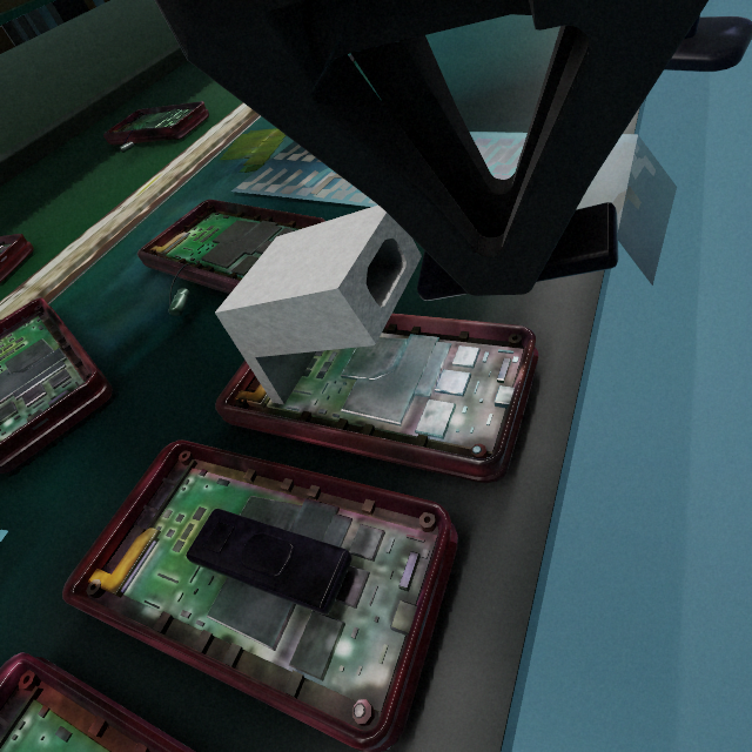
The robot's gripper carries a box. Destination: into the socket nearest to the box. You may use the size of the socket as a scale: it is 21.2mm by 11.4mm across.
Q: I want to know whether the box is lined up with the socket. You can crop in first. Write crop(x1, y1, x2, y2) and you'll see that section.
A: crop(320, 90, 660, 430)
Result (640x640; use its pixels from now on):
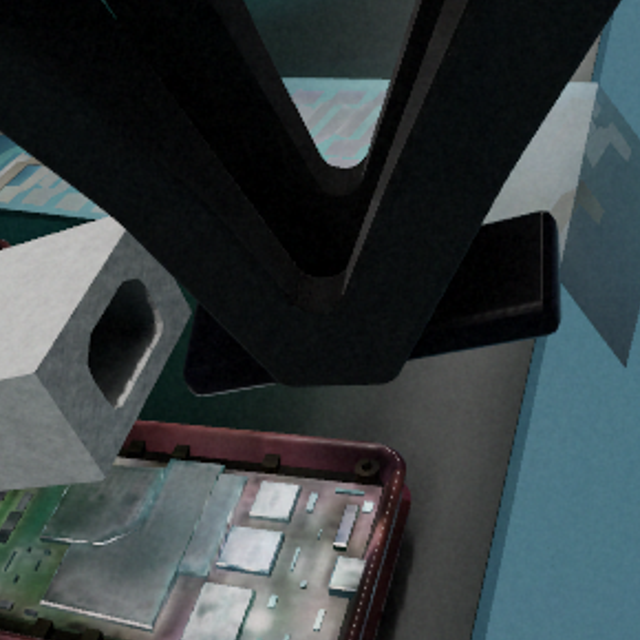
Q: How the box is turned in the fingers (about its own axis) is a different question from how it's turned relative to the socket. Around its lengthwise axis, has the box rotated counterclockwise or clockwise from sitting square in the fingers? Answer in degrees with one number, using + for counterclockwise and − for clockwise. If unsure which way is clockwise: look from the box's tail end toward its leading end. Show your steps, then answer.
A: Across its leading end, its midline runs from [185, 390] to [202, 302]
Square in the fingers, that would run from [182, 386] to [205, 306]
So it's rolled about 6° counterclockwise
So: 6
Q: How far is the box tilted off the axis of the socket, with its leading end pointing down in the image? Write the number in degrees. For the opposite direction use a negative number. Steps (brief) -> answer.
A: Leading end at [194, 345]
30 mm back along its center line: [414, 299]
If it were straight, that would be at [408, 303]
The difference has a component of 2.6 px up in the image
At about 8.45 px/mm, that's 2.6 / 8.45 = 0.3 mm
Its tail end leans asin(0.3 / 30) = 1° that way, so its leading end points down in the image
So: 1
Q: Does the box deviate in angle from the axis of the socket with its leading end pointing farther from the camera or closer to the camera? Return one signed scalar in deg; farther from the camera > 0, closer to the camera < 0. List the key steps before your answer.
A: If it were straight, the box would be seen about 60° from end-on
It's seen about 66° from end-on
Its tail end leans 66 - 60 = 6° farther from the camera, so its leading end points closer to the camera
So: -6
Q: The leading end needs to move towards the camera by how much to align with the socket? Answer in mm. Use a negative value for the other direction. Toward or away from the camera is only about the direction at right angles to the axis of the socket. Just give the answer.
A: -1.0
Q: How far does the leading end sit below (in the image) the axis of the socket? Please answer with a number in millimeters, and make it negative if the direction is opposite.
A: 2.9
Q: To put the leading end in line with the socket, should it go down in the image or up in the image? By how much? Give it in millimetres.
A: up, 2.9 mm
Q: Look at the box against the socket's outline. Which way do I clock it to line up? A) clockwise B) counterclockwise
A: A
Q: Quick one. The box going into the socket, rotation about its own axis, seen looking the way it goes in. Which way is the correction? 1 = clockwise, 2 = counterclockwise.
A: 1
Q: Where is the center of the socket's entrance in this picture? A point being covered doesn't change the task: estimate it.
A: [125, 338]
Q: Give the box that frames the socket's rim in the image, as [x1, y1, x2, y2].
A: [88, 278, 162, 408]
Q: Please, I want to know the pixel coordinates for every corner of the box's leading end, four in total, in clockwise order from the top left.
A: [195, 289], [210, 314], [193, 402], [176, 378]
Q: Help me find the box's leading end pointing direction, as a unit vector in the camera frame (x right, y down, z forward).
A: [-0.85, 0.08, 0.52]
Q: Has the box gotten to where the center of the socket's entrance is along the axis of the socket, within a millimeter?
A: no
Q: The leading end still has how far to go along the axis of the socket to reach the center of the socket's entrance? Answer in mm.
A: 11.9 mm
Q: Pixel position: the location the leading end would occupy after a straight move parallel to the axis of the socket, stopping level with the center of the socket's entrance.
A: [124, 358]
